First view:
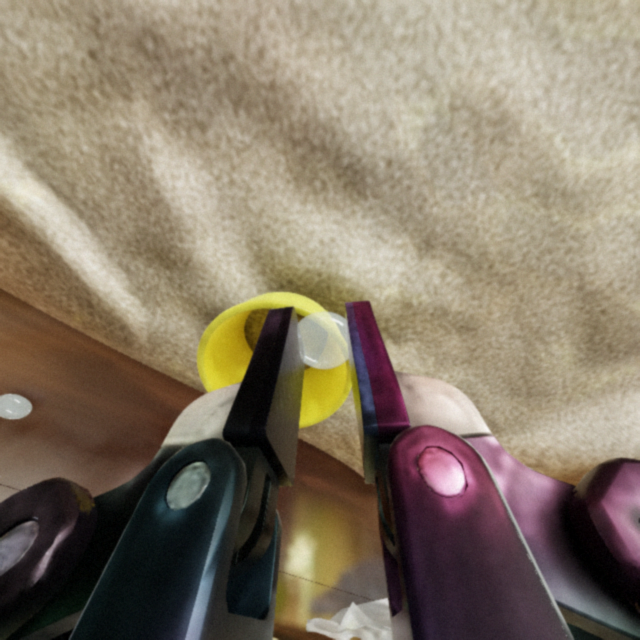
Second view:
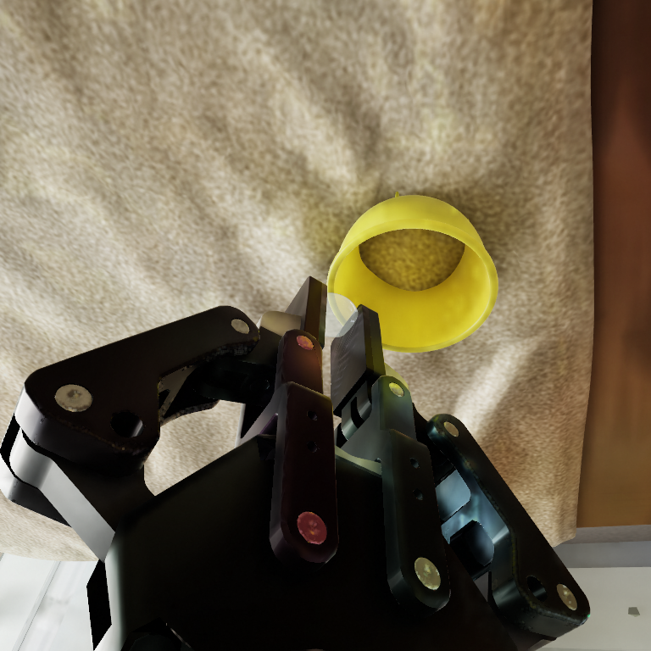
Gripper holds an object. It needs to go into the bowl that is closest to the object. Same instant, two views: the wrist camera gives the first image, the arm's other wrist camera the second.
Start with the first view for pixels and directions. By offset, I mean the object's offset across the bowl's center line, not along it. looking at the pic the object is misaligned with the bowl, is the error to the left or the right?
to the right

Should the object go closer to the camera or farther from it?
Farther

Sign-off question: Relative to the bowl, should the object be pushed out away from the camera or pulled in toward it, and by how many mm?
Out away from the camera, 23.8 mm
